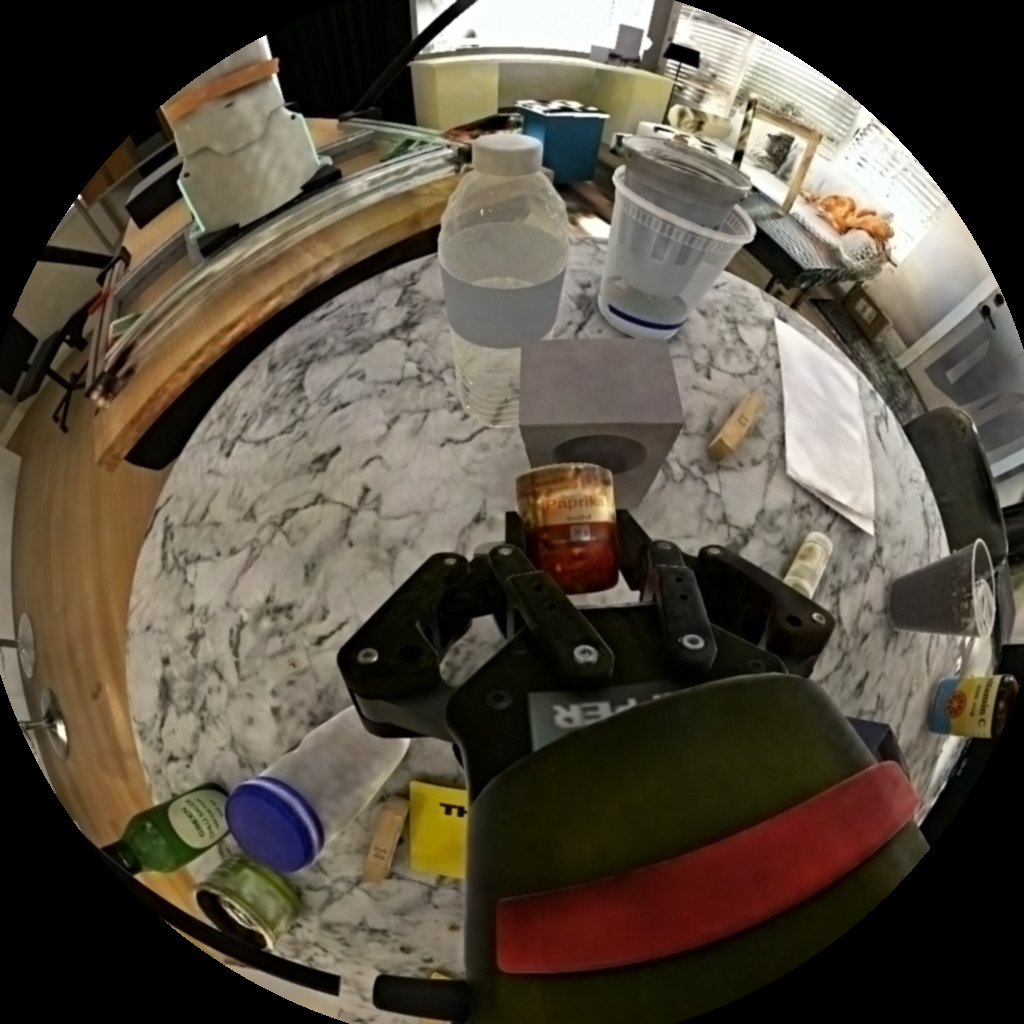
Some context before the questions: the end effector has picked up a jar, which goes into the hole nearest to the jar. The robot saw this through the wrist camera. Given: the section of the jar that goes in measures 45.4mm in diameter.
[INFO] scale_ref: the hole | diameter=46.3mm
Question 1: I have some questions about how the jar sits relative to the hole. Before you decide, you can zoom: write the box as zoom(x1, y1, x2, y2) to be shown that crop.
zoom(420, 330, 740, 650)
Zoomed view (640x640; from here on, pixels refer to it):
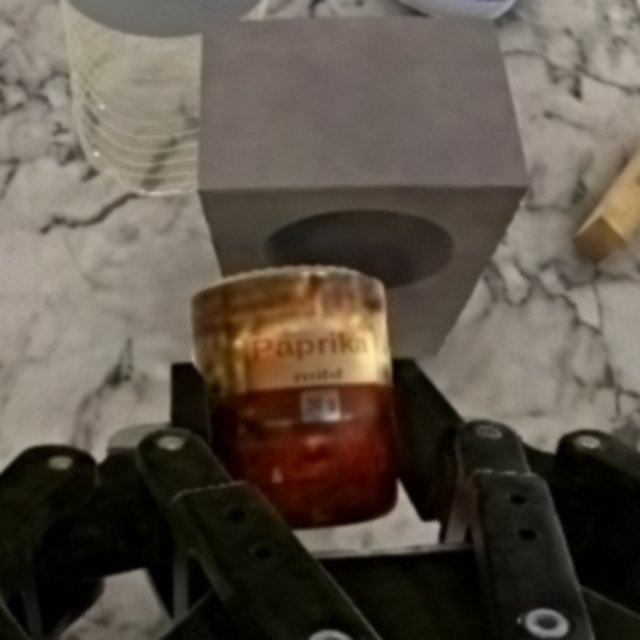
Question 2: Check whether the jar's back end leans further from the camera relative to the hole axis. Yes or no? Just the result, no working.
yes
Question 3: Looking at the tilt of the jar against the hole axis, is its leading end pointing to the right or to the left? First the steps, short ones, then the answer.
Leading end at [285, 283]
50 mm back along its center line: [303, 501]
If it were straight, that would be at [285, 501]
The difference has a component of 16.9 px to the right
At about 4.54 px/mm, that's 16.9 / 4.54 = 3.7 mm
Its back end leans asin(3.7 / 50) = 4° that way, so its leading end points to the left
Answer: left
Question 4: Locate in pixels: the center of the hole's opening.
[358, 255]
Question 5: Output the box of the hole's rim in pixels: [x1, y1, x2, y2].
[259, 209, 455, 291]
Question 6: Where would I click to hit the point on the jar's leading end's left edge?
[201, 292]
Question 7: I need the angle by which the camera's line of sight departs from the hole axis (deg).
66
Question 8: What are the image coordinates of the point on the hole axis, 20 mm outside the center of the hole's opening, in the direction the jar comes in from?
[362, 336]
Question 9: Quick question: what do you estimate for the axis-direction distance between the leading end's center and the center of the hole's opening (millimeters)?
7.2
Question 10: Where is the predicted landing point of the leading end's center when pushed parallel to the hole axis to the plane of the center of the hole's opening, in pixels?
[284, 255]
